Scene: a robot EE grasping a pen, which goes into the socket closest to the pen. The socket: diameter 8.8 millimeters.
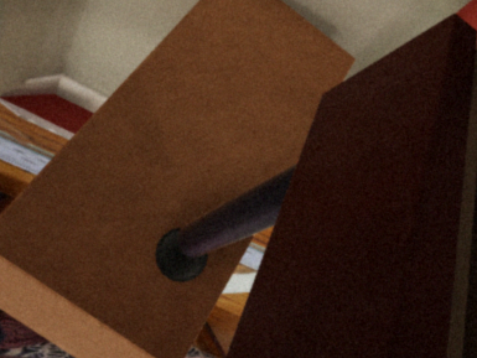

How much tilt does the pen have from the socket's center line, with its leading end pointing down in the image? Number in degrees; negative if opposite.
0
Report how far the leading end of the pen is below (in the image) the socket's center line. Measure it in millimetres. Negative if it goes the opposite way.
-1.9
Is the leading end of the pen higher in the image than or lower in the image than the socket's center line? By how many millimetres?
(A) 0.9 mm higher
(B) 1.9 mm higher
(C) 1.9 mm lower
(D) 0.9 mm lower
B
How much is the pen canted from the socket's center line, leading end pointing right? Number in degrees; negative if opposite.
-8
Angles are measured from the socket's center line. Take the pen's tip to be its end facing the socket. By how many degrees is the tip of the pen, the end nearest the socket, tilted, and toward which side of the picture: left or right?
8° to the left
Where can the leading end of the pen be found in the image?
(190, 241)
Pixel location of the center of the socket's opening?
(182, 254)
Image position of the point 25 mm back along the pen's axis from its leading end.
(259, 207)
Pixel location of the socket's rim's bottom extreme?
(179, 278)
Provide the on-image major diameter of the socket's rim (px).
47 px
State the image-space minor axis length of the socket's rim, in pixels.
45 px
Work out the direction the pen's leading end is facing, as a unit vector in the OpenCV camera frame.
[-0.62, 0.41, 0.67]
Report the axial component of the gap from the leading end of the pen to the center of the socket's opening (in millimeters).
3.0 mm
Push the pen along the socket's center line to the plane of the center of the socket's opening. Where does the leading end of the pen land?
(185, 244)
